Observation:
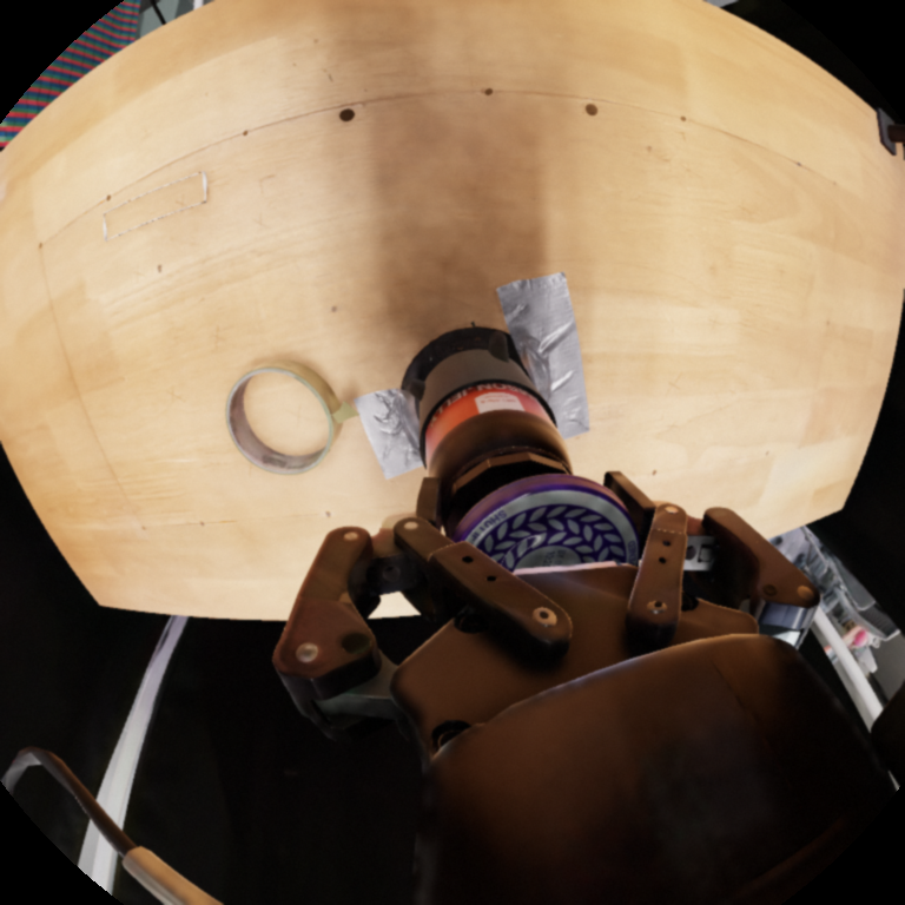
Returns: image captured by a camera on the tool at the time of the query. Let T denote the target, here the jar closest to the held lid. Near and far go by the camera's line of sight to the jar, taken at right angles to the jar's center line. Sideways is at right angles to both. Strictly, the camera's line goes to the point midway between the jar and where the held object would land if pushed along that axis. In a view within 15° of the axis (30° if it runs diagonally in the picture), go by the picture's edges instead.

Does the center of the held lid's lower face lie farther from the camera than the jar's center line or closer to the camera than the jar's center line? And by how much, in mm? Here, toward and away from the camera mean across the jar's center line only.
closer, 6 mm
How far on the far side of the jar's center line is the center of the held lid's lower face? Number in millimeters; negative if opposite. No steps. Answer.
-6
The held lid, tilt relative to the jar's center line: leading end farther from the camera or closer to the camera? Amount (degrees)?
farther, 11°
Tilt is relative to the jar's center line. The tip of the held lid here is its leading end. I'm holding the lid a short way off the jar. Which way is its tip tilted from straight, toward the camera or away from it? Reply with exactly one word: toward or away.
away
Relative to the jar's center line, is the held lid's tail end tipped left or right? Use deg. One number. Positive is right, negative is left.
0
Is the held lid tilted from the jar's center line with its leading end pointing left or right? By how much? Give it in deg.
0°
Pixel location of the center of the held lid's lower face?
(544, 563)
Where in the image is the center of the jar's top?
(515, 523)
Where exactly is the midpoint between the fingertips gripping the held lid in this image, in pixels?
(520, 487)
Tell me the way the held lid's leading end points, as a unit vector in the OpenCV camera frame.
[0.00, -0.33, 0.95]
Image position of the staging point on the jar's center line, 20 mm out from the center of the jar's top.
(525, 556)
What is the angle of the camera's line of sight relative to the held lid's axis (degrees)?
38°
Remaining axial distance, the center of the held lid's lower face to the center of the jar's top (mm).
32 mm
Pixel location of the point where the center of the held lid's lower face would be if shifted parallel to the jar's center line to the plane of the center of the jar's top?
(524, 507)
